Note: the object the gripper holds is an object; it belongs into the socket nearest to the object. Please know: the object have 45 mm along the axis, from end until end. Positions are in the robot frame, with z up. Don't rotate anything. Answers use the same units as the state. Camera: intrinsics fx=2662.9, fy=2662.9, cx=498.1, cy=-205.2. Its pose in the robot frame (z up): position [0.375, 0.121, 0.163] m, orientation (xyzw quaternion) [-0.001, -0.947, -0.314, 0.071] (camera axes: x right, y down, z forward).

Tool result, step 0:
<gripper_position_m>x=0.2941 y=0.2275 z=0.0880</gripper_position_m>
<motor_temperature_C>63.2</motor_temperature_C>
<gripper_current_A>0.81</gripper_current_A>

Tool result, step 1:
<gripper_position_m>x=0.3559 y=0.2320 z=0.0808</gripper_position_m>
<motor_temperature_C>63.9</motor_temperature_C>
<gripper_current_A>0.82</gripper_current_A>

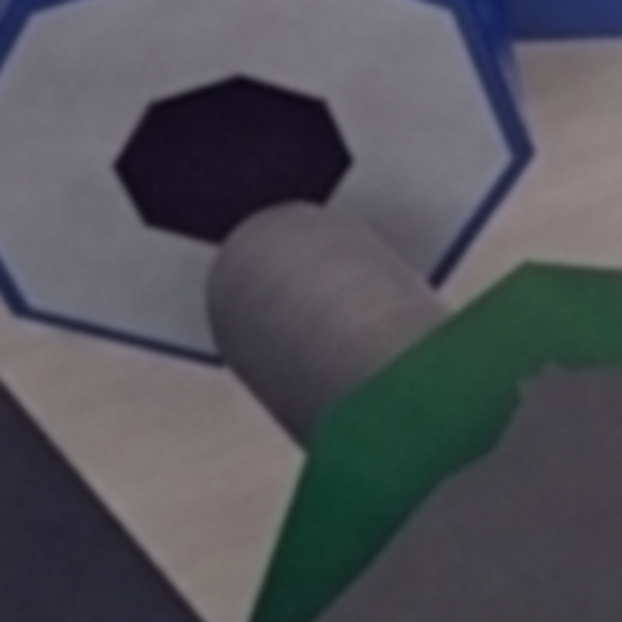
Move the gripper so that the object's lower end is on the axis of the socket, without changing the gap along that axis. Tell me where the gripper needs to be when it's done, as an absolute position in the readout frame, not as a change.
x=0.3579 y=0.2332 z=0.0808

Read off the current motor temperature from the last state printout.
63.9 C

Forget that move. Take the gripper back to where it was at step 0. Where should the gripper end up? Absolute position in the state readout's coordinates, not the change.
x=0.2941 y=0.2275 z=0.0880
